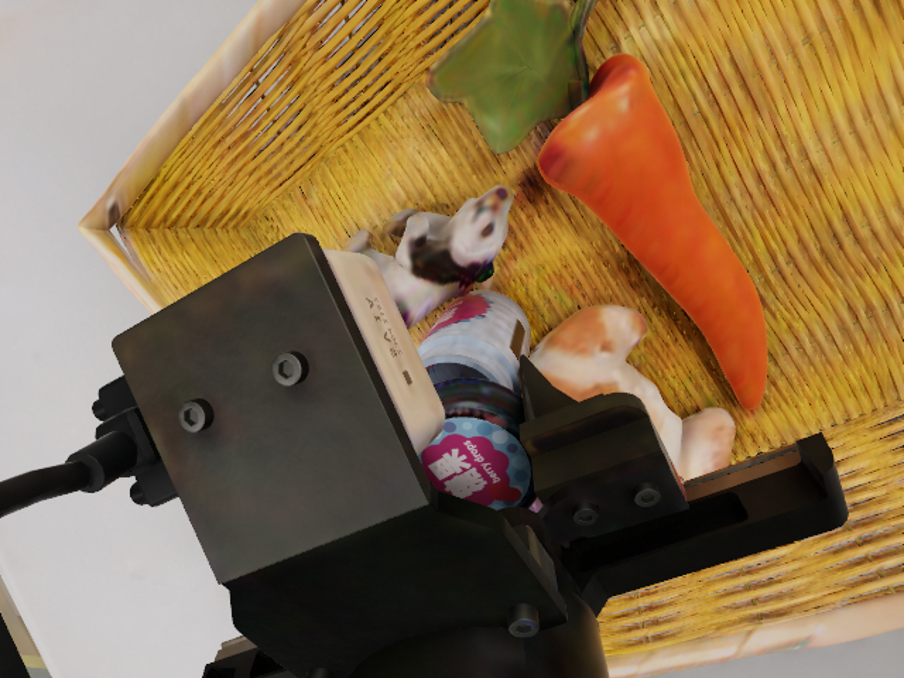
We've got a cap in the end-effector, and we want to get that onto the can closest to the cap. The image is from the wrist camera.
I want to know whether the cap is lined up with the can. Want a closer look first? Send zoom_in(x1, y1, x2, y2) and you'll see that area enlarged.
zoom_in(320, 330, 580, 590)
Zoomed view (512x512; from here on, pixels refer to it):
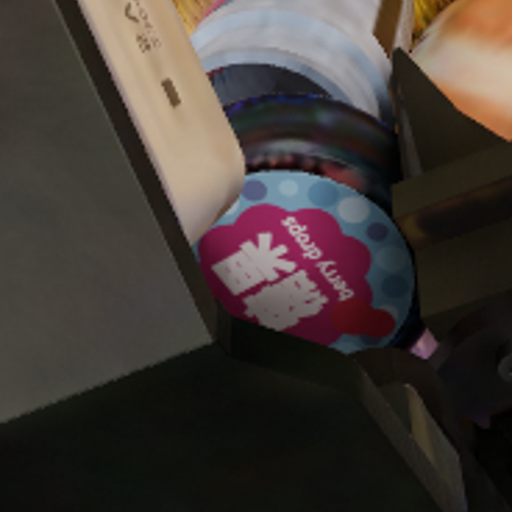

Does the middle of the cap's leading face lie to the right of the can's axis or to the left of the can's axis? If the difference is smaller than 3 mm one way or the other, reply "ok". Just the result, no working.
Right

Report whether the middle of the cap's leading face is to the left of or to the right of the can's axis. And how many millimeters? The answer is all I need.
Right, 9.2 mm

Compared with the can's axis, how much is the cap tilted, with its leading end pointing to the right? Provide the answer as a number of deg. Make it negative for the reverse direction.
-6

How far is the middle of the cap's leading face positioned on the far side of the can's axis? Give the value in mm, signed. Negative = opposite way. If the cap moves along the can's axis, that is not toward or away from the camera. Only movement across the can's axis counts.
6.3

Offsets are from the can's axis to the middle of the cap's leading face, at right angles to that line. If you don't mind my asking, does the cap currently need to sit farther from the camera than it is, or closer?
closer
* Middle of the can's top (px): (259, 156)
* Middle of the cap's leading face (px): (293, 218)
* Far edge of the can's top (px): (227, 247)
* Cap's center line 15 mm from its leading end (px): (287, 271)
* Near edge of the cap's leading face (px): (339, 98)
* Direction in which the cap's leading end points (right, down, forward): [0.09, -0.39, 0.92]
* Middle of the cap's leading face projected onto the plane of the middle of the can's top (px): (298, 204)
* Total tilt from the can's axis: 6°
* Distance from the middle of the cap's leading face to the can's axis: 11.2 mm
